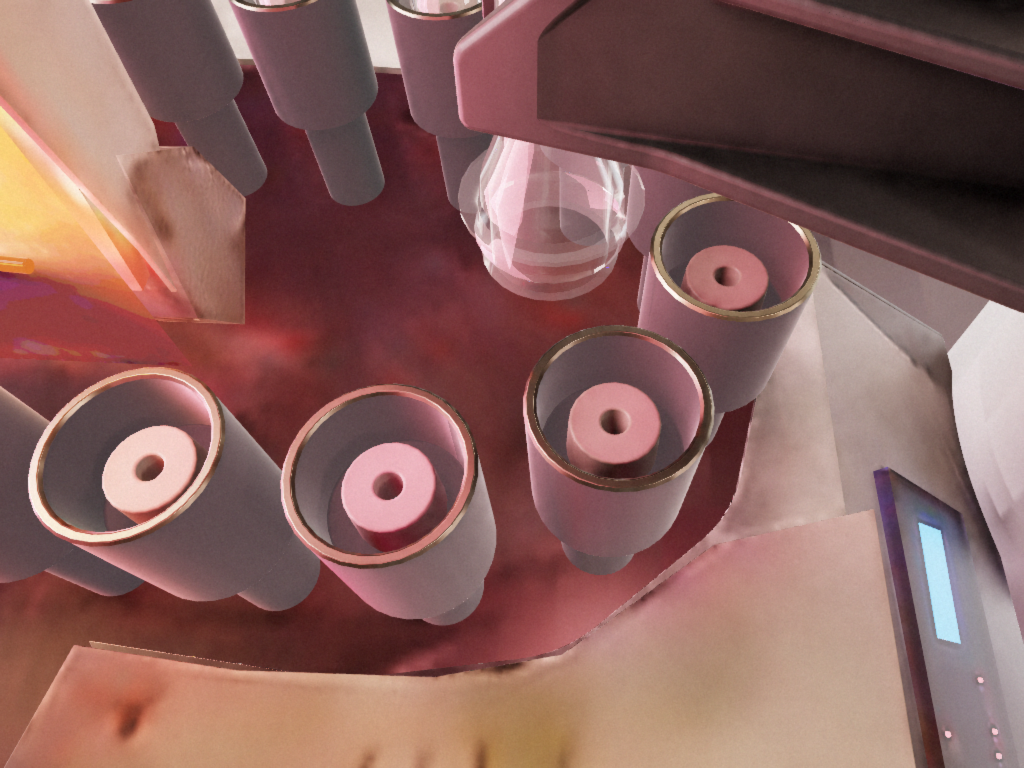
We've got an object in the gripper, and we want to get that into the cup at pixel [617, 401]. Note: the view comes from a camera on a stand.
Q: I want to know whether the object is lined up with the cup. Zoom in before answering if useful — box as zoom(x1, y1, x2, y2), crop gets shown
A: zoom(200, 130, 720, 650)
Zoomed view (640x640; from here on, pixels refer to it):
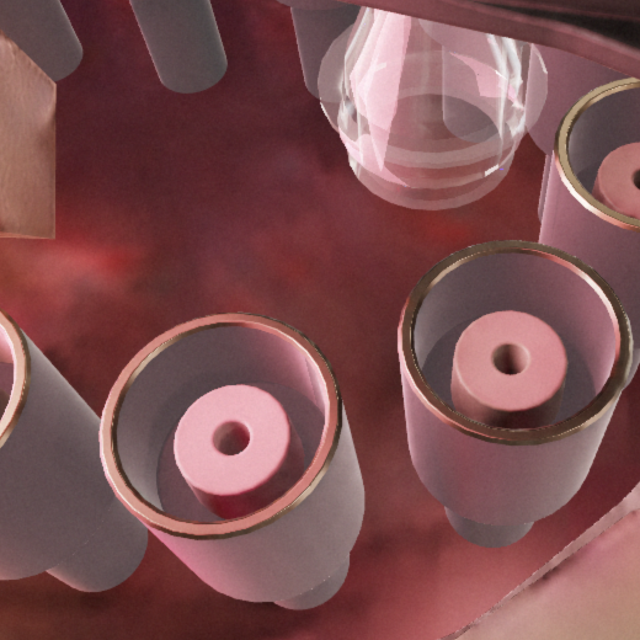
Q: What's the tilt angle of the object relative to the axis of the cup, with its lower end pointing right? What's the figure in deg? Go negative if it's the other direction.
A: -2
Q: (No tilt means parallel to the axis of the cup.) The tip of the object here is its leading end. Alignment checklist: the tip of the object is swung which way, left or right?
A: left
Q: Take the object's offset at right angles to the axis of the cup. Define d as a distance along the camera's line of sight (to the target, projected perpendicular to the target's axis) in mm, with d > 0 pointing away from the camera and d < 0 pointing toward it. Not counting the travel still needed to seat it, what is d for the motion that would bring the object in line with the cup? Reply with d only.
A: -16.5
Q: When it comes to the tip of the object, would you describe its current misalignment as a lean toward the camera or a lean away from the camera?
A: Toward
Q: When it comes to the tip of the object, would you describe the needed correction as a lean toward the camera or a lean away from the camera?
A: Away
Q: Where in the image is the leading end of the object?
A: [430, 145]
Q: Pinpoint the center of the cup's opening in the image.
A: [514, 334]
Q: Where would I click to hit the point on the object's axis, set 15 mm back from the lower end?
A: [432, 68]
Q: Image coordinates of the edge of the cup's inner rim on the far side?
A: [515, 249]
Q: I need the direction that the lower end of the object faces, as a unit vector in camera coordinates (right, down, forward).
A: [0.03, 0.53, 0.85]
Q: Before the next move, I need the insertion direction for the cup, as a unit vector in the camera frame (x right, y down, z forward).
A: [0.06, 0.50, 0.86]
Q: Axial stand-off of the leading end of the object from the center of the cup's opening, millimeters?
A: 27.6 mm
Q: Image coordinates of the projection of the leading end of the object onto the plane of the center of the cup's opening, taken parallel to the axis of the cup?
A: [432, 248]
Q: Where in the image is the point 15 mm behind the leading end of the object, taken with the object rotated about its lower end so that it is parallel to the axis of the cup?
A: [428, 71]
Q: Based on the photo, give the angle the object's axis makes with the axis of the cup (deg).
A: 3
